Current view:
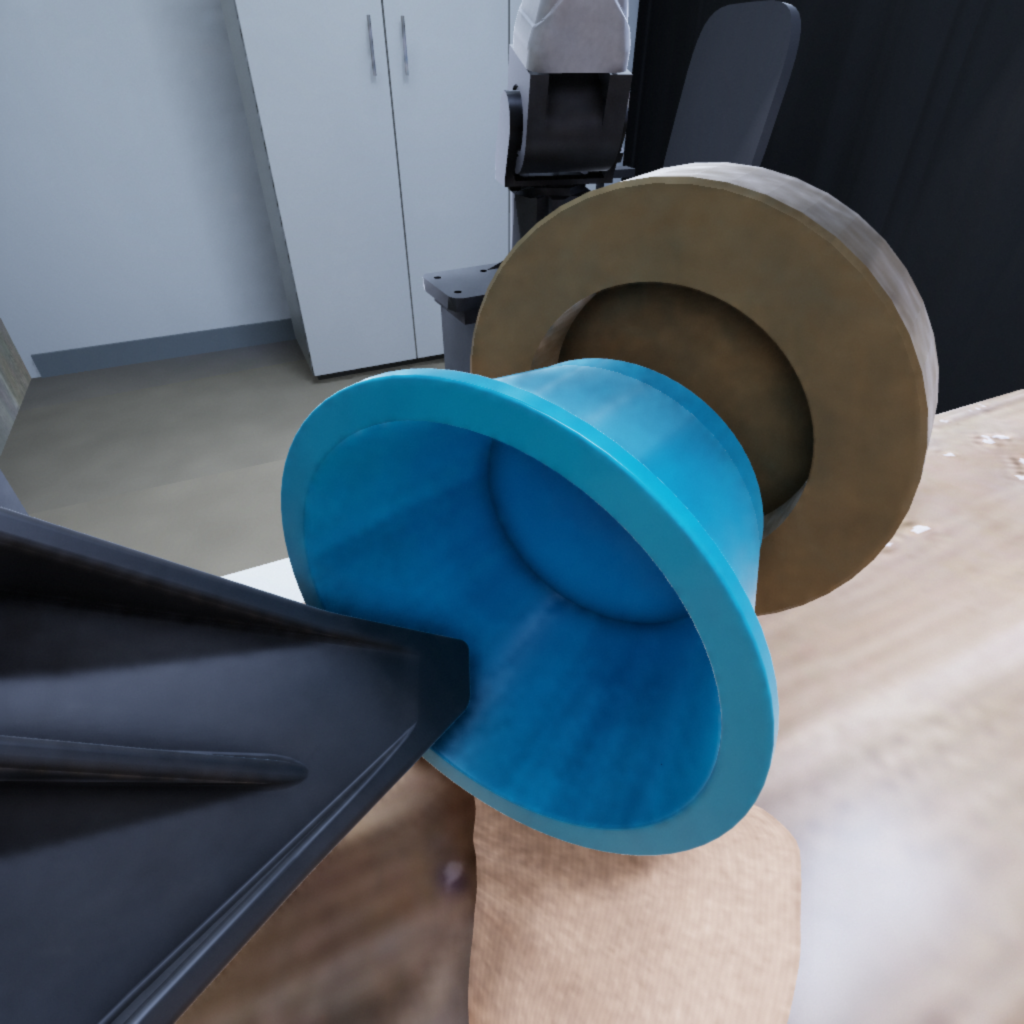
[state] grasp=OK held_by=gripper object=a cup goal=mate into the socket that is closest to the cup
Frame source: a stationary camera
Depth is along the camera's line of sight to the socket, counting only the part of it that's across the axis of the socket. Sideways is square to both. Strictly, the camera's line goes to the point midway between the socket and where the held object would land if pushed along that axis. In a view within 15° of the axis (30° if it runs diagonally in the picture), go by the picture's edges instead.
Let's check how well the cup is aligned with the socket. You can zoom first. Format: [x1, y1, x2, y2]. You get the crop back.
[400, 100, 1020, 720]
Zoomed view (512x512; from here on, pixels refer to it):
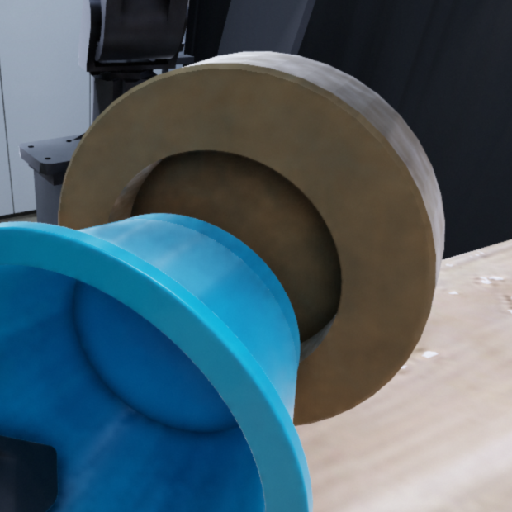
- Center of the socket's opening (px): (207, 277)
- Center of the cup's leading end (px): (172, 333)
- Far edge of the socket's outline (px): (147, 342)
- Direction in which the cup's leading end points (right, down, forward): [0.53, -0.47, 0.70]
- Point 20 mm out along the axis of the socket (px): (170, 315)
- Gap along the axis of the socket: 21.1 mm
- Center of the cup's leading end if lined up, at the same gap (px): (168, 317)
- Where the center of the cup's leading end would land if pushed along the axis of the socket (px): (210, 291)

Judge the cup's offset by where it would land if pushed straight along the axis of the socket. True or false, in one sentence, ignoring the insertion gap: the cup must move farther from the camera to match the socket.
False, it must not move farther from the camera.

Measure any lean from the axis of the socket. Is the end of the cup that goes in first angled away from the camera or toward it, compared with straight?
away
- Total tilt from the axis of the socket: 3 deg
